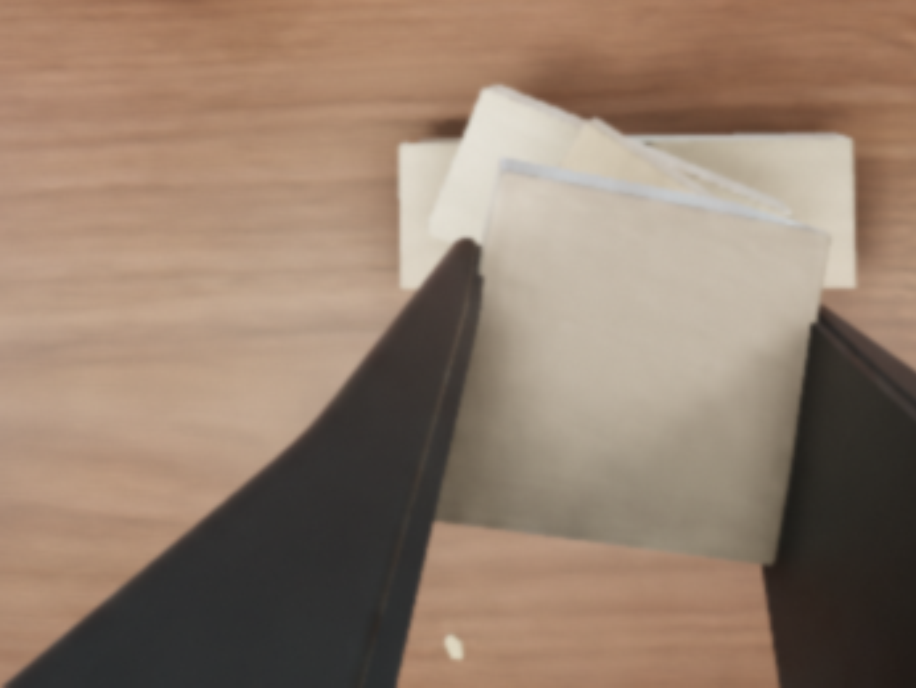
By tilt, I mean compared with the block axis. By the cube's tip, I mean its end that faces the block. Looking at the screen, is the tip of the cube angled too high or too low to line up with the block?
Too low
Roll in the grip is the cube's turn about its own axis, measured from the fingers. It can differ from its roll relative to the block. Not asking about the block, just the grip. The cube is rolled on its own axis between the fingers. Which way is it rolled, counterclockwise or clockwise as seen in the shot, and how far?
Clockwise, 1.9°
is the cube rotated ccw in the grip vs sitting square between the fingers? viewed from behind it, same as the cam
no
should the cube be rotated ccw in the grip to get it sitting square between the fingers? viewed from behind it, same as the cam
yes
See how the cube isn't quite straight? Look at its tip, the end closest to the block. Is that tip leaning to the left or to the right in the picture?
Left
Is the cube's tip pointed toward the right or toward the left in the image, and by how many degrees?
Toward the left, 12.3°
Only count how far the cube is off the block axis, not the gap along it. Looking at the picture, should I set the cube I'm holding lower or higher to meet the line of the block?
lower
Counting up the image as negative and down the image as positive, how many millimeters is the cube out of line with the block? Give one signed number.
-0.6 mm
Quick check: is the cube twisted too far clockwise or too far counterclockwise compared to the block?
counterclockwise
